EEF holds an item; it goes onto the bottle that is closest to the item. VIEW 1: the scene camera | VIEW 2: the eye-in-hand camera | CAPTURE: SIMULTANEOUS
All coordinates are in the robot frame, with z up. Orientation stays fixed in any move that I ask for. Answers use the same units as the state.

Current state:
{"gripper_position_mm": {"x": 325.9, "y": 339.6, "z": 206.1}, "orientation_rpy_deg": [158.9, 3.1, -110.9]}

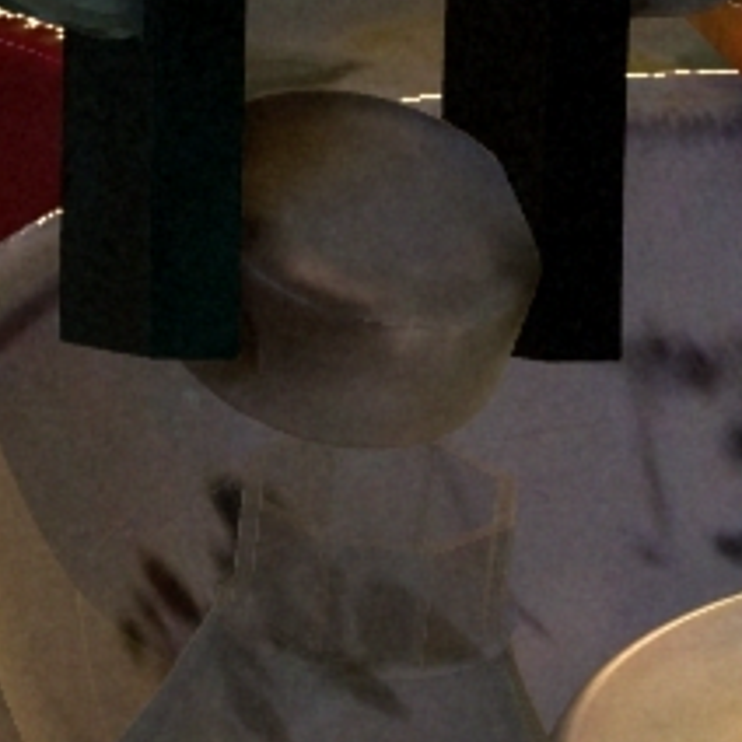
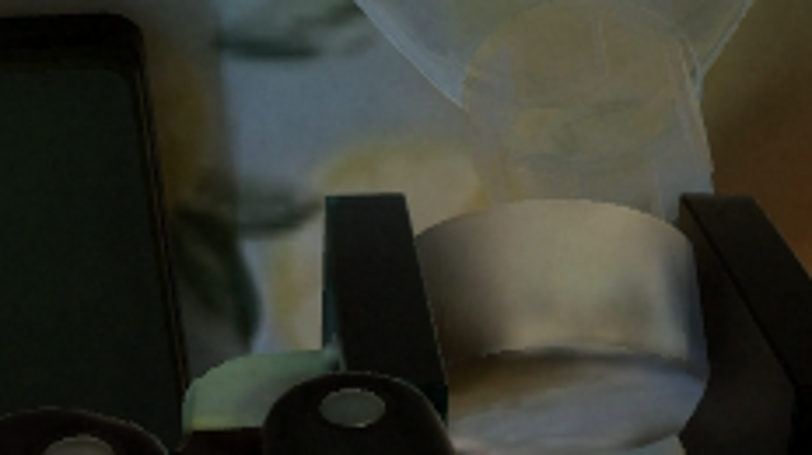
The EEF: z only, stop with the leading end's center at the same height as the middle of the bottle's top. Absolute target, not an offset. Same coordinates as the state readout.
{"x": 325.9, "y": 339.6, "z": 192.3}

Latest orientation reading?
[158.9, 3.1, -110.9]

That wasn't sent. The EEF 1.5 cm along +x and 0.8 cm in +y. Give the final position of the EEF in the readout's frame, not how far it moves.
{"x": 340.9, "y": 347.6, "z": 206.1}
